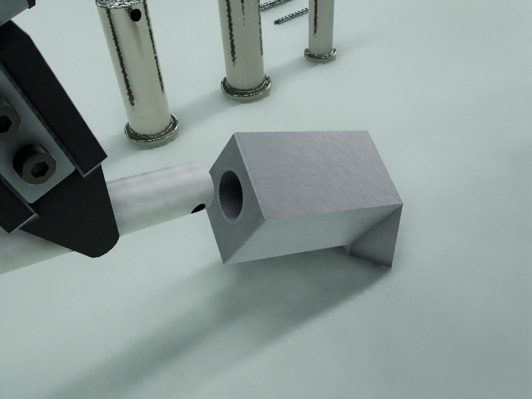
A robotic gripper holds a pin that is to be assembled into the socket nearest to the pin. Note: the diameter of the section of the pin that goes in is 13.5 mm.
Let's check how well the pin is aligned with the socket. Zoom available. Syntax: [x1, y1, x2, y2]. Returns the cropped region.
[50, 80, 300, 330]
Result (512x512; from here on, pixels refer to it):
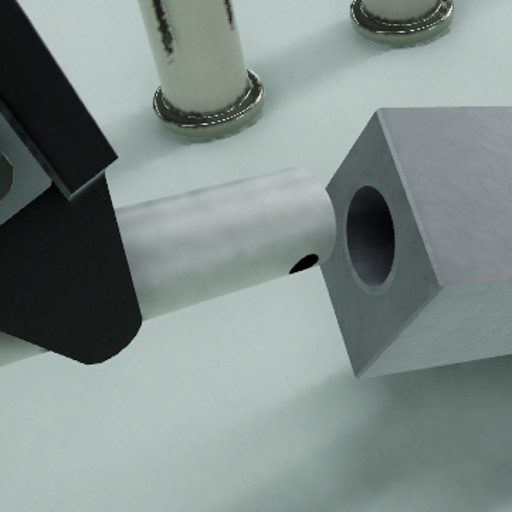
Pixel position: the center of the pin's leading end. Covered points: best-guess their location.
(304, 216)
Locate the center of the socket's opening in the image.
(369, 236)
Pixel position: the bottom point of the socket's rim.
(373, 286)
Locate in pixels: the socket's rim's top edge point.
(365, 185)
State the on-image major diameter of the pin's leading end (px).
102
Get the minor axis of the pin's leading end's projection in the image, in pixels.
60
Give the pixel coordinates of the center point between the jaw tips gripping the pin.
(101, 306)
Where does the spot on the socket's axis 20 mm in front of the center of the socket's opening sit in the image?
(233, 248)
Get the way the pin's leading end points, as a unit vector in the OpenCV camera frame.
[0.70, -0.23, 0.68]
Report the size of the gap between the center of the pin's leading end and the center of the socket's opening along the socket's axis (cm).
1.0
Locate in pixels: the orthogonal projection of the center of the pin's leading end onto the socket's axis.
(302, 242)
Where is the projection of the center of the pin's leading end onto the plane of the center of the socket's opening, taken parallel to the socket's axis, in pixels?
(373, 211)
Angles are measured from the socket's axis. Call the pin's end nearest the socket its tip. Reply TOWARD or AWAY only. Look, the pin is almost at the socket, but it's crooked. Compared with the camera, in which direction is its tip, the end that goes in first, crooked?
AWAY
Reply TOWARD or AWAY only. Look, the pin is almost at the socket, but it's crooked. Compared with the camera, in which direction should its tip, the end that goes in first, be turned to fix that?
TOWARD
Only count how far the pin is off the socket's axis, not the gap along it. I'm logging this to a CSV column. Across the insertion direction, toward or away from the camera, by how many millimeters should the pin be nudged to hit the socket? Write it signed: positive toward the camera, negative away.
-2
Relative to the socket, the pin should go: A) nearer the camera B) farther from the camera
B
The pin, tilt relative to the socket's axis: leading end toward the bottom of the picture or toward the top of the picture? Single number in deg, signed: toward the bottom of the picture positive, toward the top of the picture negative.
-9.3
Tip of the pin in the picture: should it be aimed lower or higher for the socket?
lower
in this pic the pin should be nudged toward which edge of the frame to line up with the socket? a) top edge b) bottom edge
b
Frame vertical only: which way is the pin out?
Toward the top
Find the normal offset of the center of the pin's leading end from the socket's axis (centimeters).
0.4
